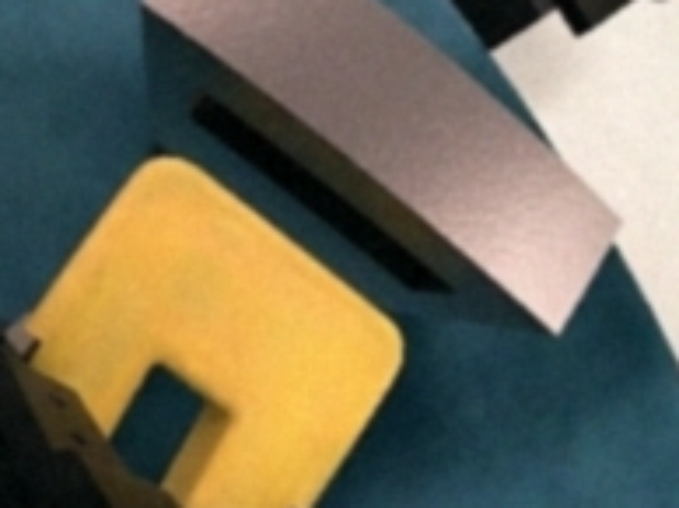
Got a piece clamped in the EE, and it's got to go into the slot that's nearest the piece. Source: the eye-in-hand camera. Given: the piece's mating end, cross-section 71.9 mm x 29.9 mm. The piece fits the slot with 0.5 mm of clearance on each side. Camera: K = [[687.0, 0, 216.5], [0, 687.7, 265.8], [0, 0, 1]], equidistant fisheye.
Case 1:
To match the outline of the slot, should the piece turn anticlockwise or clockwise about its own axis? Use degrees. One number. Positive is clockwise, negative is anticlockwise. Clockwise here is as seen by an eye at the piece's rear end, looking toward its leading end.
-4.0
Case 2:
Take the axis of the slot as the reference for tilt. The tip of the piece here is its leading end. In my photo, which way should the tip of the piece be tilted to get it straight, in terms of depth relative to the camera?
Toward the camera
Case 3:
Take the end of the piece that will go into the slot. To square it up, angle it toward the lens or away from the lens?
Toward the lens
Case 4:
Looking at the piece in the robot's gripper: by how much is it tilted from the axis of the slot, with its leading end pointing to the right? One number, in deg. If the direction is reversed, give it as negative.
-1.2
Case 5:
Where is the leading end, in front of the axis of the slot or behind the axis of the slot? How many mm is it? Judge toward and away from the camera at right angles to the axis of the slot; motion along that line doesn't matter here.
Unclear from this view: probably between 13.0 mm in front and 3.0 mm behind. I'd look again from closer, or from another side.
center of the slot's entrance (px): (317, 198)
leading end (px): (278, 248)
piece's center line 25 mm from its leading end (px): (214, 337)
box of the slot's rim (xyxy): [189, 84, 460, 294]
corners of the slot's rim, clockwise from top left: (195, 84), (460, 294), (410, 291), (189, 117)
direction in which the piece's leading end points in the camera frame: [0.58, -0.80, 0.16]
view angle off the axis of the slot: 76.9°
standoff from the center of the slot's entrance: 14.9 mm
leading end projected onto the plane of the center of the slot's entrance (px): (316, 197)
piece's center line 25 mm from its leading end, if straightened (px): (212, 336)
